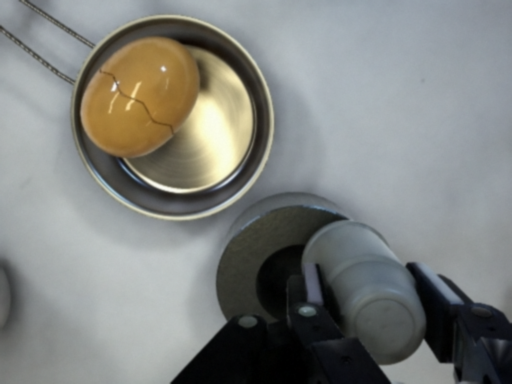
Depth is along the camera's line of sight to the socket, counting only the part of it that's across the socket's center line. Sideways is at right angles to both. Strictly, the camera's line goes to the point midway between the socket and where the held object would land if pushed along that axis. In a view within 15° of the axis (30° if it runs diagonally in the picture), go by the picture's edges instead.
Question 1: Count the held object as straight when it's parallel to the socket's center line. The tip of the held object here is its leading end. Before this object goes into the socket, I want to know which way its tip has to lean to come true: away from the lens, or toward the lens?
Toward the lens

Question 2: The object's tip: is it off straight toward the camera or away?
Away, by 9°.

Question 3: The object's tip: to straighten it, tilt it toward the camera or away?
Toward, by 9°.

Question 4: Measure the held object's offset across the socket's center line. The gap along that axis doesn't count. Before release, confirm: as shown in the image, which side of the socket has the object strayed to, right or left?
Right

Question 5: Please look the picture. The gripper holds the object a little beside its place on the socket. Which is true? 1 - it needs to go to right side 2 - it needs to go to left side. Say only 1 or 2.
2

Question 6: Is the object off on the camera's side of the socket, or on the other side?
the camera's side

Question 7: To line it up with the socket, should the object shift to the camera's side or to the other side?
the other side
